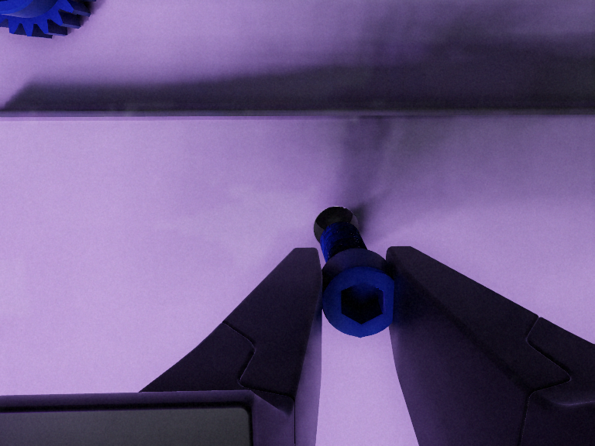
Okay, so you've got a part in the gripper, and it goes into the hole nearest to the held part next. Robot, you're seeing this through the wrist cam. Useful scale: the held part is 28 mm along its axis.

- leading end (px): [340, 239]
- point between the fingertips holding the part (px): [343, 276]
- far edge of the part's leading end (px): [343, 258]
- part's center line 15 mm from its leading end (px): [347, 269]
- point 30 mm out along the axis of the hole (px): [345, 277]
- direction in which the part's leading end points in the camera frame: [-0.02, -0.33, 0.94]
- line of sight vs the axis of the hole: 15°
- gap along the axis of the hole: 1 mm
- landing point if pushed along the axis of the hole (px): [339, 238]
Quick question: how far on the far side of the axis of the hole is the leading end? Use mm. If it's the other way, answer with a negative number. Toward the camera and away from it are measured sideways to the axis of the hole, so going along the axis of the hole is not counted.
2
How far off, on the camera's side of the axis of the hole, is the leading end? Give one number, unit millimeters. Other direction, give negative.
-2
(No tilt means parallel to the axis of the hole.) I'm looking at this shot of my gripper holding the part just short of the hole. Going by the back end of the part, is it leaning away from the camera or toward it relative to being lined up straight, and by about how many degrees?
Away from the camera, 5°
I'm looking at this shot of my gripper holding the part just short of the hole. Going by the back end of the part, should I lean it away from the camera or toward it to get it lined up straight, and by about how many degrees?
Toward the camera, 5°
